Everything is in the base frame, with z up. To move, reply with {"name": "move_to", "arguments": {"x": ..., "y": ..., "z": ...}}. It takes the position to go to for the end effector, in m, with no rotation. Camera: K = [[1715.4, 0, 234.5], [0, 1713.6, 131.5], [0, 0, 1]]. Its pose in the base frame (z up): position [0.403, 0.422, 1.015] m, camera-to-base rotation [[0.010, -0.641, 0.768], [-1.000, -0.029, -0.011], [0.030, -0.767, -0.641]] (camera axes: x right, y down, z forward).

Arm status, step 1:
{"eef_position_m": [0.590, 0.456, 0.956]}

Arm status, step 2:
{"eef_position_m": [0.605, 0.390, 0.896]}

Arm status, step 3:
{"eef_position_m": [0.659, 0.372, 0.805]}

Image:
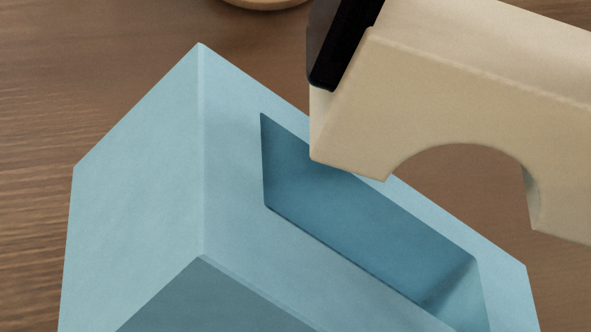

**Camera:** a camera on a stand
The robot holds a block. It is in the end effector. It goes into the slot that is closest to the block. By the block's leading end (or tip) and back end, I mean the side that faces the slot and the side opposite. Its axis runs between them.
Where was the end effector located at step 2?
[0.605, 0.390, 0.896]

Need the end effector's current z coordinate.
0.805 m

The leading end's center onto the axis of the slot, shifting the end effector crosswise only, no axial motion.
{"name": "move_to", "arguments": {"x": 0.660, "y": 0.371, "z": 0.804}}

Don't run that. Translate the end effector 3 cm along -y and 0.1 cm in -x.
{"name": "move_to", "arguments": {"x": 0.658, "y": 0.342, "z": 0.805}}
